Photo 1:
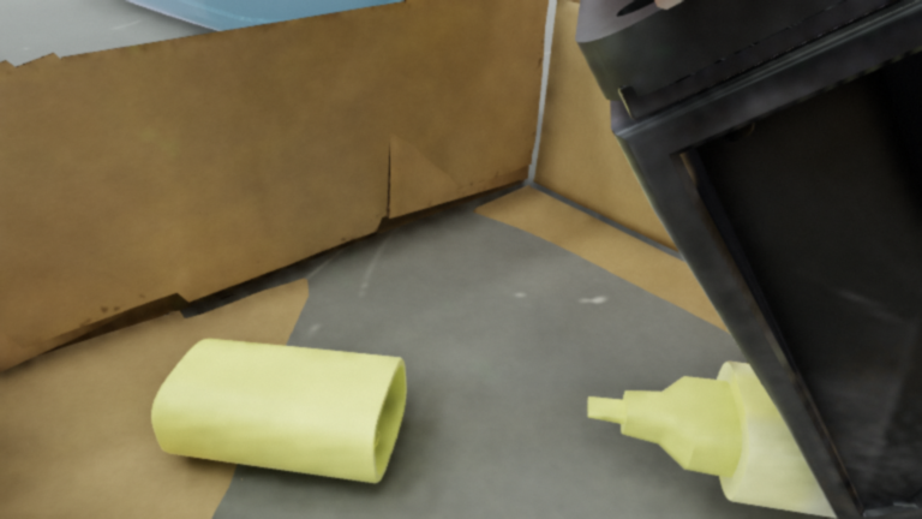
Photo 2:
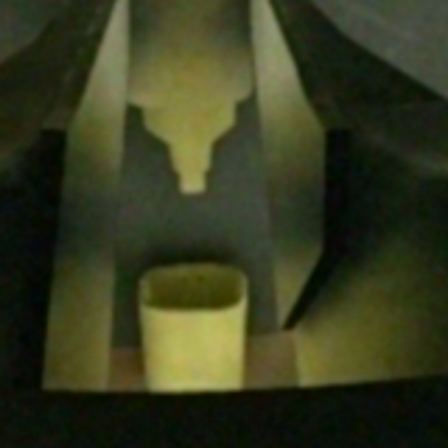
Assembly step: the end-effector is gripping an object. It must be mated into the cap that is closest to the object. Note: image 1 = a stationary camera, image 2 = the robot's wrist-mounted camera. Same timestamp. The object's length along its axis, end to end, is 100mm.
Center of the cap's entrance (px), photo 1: (391, 417)
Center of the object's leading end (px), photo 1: (588, 406)
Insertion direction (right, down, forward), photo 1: [-0.99, -0.08, 0.14]
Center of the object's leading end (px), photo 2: (192, 190)
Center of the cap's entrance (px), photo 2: (192, 287)
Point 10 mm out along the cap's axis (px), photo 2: (191, 255)
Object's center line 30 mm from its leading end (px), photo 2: (186, 50)
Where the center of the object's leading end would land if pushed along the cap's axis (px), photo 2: (195, 315)
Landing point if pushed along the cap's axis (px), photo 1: (387, 383)
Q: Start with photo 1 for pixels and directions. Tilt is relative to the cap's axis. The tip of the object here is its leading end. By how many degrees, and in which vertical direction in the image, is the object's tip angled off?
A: 2.0° up
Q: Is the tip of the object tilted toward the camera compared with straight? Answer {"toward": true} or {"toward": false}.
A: {"toward": true}
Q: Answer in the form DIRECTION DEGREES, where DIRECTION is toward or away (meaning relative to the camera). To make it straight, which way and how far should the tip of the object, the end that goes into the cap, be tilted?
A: away 2.9
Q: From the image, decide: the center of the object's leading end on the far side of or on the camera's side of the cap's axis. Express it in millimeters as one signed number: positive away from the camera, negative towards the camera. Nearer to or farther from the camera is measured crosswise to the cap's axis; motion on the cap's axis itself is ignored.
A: -6.8
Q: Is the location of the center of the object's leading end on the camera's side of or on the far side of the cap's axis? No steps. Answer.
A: Camera's side
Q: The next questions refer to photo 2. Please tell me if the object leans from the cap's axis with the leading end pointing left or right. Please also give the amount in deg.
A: Right, 0.6°
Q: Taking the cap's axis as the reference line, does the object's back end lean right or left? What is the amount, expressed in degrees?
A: Left, 0.6°
